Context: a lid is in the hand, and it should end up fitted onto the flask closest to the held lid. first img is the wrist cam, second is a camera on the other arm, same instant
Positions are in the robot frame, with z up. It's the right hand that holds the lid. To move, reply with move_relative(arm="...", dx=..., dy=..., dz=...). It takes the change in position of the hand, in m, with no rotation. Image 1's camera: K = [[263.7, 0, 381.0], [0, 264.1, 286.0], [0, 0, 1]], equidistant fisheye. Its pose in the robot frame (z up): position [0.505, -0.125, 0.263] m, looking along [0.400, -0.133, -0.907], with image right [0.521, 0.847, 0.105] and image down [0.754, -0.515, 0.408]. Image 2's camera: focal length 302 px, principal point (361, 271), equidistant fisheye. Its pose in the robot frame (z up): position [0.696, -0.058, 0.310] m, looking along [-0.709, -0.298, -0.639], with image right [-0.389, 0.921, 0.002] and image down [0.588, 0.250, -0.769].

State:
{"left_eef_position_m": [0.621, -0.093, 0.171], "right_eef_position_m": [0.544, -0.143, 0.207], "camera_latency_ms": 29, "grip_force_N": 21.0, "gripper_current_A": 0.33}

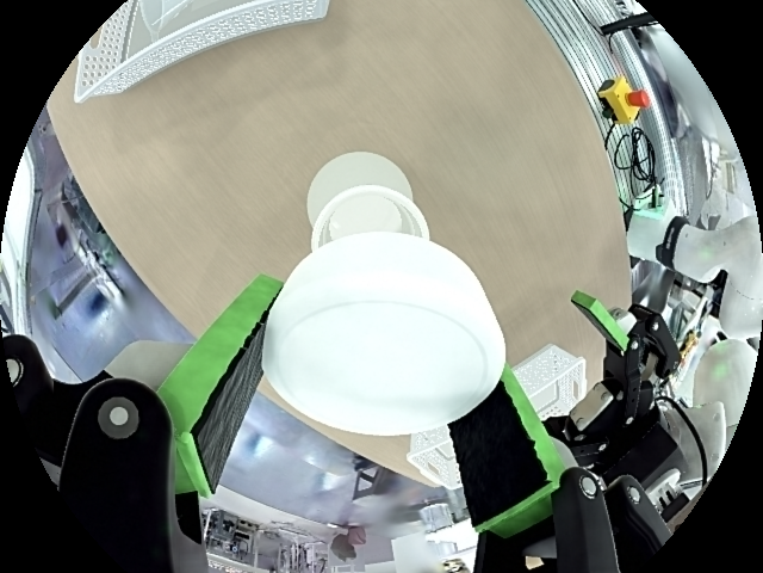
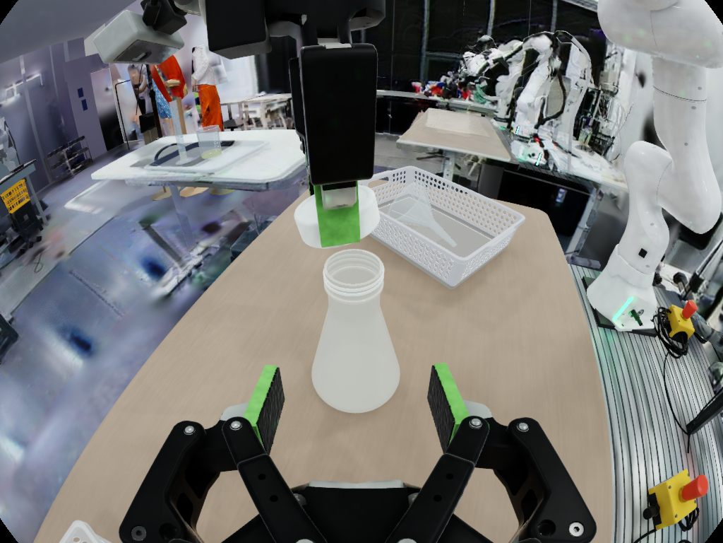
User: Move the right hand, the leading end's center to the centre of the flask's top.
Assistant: move_relative(arm="right", dx=-0.009, dy=0.005, dz=-0.040)
